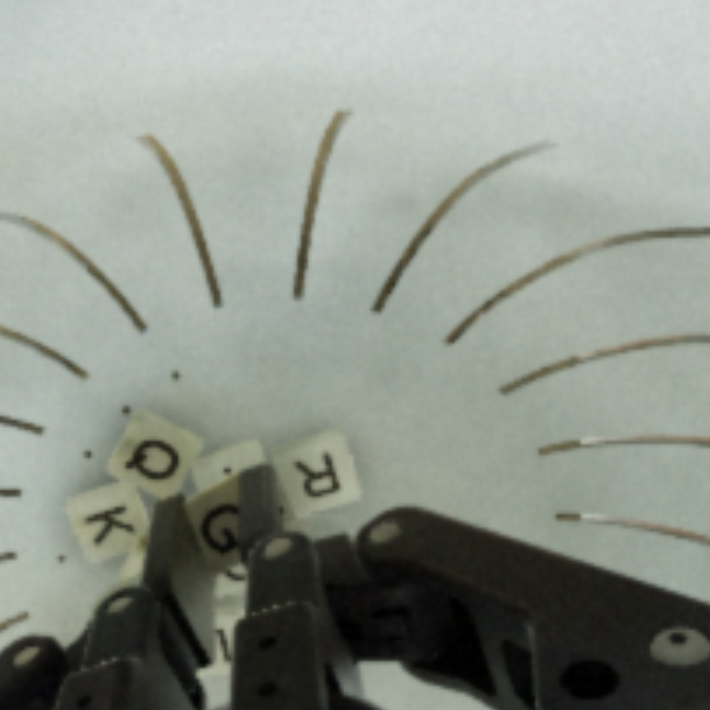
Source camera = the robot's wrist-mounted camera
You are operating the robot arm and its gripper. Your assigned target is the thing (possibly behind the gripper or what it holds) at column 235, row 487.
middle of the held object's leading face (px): [227, 520]
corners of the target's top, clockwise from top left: [187, 468], [256, 442], [284, 507], [215, 531]

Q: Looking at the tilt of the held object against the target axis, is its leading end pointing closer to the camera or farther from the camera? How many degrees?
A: Can't tell exactly from this view: somewhere between 11 degrees closer and 19 degrees farther. A closer look or another angle would help.

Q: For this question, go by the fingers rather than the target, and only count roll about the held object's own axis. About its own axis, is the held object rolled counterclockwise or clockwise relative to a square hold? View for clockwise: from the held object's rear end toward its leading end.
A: counterclockwise
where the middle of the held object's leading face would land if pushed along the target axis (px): [229, 487]
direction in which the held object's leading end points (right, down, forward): [0.13, -0.22, 0.97]
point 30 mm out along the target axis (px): [233, 539]
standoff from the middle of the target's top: 20 mm

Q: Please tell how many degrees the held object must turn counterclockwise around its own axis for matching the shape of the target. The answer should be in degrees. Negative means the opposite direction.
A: -10

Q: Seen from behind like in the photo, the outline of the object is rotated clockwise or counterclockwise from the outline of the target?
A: counterclockwise

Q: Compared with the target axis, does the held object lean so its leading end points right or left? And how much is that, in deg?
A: Hard to tell from this view: probably between 20 degrees left and 10 degrees right. I'd look again from closer, or from another side.
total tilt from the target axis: 8 degrees
